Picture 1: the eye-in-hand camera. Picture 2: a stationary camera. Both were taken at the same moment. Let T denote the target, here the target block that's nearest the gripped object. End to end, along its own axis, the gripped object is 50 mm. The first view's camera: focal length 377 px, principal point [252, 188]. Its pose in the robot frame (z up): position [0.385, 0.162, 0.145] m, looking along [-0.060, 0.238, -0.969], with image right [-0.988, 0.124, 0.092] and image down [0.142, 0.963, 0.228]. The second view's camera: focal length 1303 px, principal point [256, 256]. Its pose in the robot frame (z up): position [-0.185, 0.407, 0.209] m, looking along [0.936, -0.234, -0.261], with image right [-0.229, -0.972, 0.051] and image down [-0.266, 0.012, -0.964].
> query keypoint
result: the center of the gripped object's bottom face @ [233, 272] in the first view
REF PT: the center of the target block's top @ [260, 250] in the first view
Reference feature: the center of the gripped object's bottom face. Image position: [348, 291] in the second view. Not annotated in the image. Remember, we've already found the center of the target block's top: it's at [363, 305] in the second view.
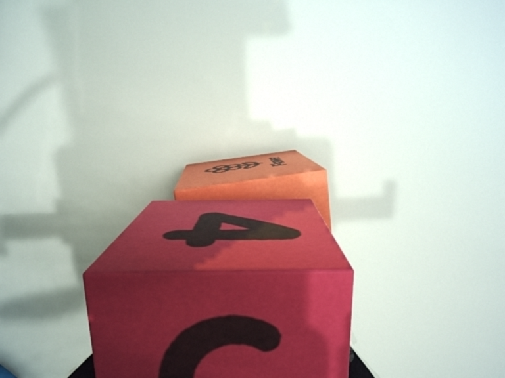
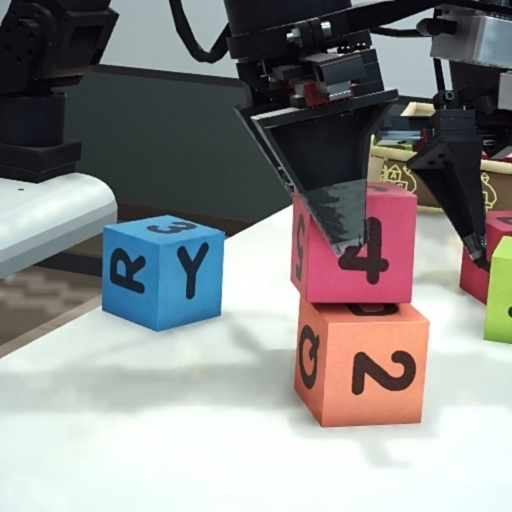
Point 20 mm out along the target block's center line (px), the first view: [268, 277]

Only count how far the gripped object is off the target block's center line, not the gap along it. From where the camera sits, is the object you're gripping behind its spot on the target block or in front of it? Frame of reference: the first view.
Behind

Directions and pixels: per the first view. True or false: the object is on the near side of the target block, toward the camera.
False
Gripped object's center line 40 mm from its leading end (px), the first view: [225, 352]
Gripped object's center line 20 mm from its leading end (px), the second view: [350, 250]

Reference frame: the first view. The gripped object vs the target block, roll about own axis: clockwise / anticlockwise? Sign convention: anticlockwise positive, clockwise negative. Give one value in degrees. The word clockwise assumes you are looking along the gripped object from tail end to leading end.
-6.5

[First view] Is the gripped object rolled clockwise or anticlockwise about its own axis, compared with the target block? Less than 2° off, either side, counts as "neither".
Clockwise
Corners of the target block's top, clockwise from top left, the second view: [299, 291], [395, 289], [431, 321], [328, 323]

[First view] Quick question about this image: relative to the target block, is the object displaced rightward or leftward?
It's displaced leftward.

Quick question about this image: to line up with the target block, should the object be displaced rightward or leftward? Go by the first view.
It should be displaced rightward.

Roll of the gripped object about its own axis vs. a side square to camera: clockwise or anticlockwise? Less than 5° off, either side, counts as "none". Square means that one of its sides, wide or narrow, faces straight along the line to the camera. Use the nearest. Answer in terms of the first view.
Anticlockwise
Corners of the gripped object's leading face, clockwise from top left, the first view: [151, 200], [311, 198], [307, 337], [162, 339]

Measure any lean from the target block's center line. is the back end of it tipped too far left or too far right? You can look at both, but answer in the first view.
left

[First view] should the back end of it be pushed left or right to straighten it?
right
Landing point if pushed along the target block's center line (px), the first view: [232, 267]
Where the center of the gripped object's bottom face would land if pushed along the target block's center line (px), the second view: [348, 299]
